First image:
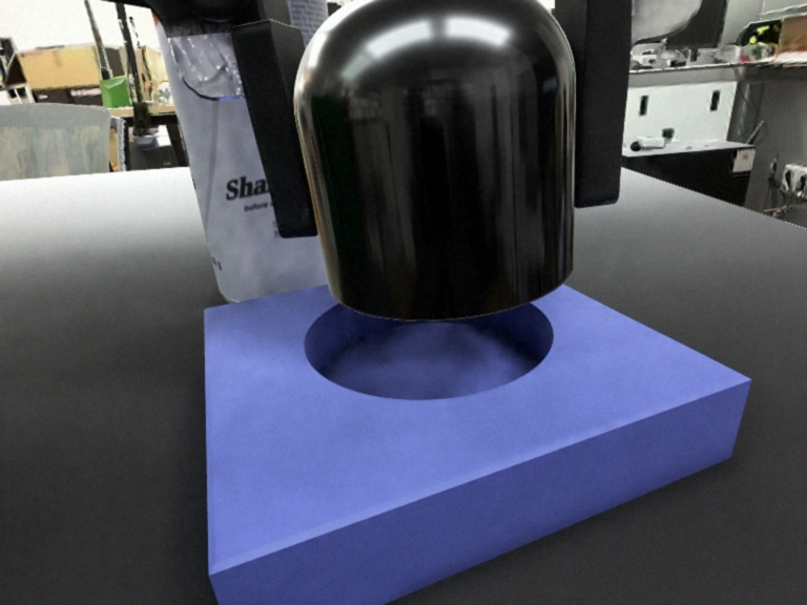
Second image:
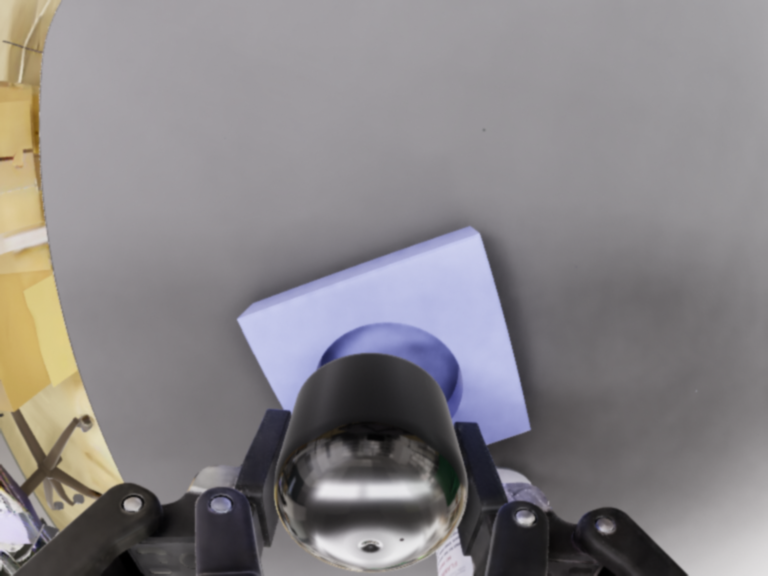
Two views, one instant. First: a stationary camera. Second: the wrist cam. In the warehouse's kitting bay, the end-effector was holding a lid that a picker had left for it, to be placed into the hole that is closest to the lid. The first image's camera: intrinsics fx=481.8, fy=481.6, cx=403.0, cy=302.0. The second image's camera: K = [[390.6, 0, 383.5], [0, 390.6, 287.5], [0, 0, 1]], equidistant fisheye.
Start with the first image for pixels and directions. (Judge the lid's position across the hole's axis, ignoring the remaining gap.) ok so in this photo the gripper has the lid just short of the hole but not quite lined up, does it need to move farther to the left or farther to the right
farther to the left
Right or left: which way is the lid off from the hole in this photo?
It's off to the right.
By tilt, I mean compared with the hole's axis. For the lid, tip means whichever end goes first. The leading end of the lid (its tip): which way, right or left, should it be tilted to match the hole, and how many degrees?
Left, 3°
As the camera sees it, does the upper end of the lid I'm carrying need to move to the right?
Yes
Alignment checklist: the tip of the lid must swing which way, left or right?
left
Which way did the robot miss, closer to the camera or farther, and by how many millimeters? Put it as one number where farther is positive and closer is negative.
+4.7 mm
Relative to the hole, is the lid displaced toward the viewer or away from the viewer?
Away from the viewer
